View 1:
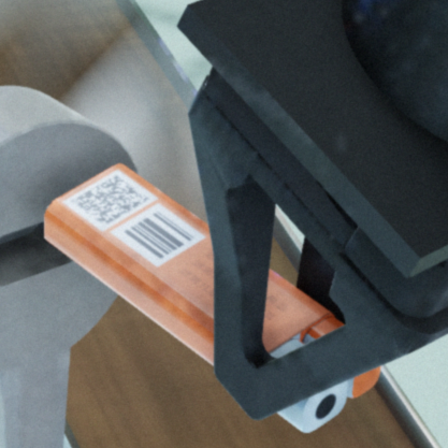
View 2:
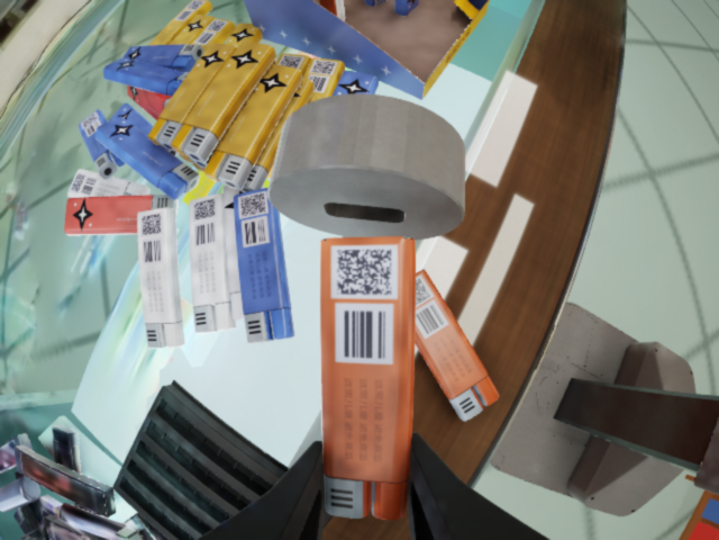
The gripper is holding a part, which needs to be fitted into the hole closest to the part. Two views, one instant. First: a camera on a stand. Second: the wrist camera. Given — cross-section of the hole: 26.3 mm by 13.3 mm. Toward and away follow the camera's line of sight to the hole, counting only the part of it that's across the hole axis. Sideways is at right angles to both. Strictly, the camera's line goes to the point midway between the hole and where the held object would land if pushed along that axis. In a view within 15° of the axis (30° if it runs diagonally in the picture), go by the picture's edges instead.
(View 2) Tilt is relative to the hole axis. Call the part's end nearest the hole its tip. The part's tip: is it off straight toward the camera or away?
Toward, by 9°.
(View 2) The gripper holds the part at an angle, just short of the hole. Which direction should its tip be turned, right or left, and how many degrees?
Right, 7 degrees
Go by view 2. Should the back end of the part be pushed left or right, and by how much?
Left, 7°
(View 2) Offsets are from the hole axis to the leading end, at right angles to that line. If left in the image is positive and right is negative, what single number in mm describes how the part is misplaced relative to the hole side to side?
-2 mm
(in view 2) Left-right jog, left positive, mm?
2 mm
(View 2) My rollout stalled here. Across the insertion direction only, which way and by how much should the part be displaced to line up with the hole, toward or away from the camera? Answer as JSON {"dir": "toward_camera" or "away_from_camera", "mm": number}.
{"dir": "away_from_camera", "mm": 18}
